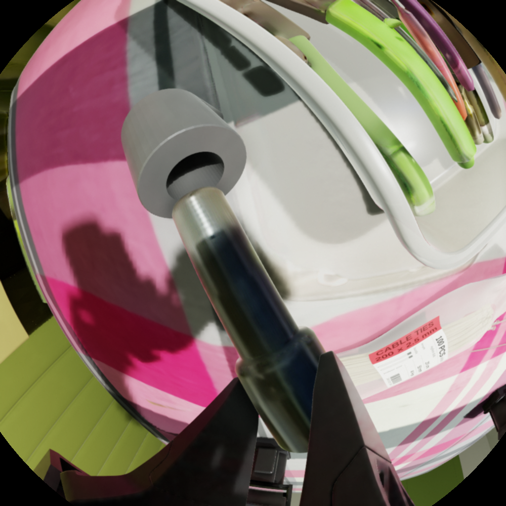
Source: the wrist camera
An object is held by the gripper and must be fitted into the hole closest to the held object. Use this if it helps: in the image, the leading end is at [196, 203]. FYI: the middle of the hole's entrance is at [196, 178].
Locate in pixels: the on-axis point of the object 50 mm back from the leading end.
[260, 327]
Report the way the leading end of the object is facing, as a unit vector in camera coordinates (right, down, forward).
[-0.47, -0.87, 0.17]
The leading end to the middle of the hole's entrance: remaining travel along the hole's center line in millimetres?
3 mm
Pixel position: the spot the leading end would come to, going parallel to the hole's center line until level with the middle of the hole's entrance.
[193, 198]
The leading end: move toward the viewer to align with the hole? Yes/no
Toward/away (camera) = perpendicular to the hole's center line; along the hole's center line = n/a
yes
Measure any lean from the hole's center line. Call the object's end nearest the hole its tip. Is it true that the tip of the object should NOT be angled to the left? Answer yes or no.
no
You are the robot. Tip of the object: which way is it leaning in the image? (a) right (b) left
a
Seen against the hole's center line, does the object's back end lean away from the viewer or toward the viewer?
away
